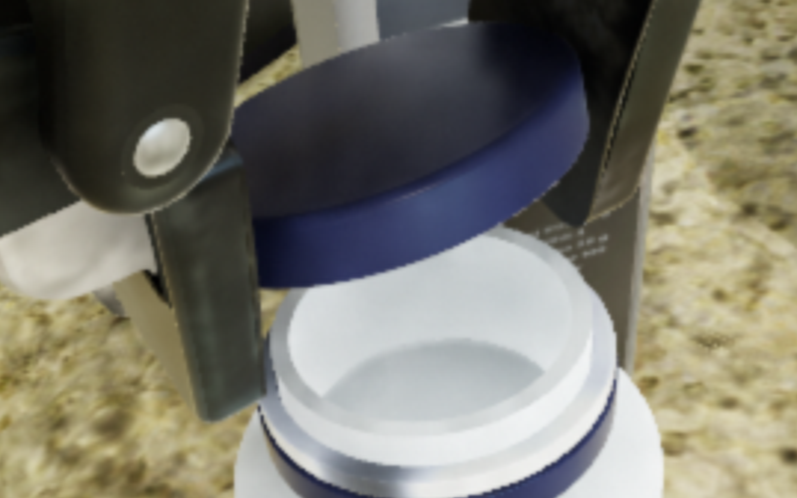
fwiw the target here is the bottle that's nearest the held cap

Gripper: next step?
Tilt the held cap's upper end 8° right and 11° to the near side, pivoting on its lower end. Move the held cap 3 mm right and 2 mm to the near side. Then guide it straight on.
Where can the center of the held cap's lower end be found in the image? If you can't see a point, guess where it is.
[376, 178]
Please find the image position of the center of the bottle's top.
[426, 321]
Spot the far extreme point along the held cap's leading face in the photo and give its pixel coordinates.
[376, 103]
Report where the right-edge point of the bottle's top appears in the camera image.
[592, 297]
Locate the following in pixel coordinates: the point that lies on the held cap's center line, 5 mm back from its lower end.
[363, 129]
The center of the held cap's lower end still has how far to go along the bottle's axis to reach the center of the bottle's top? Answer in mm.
17 mm
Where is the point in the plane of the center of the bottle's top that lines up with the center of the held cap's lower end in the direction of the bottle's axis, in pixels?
[393, 315]
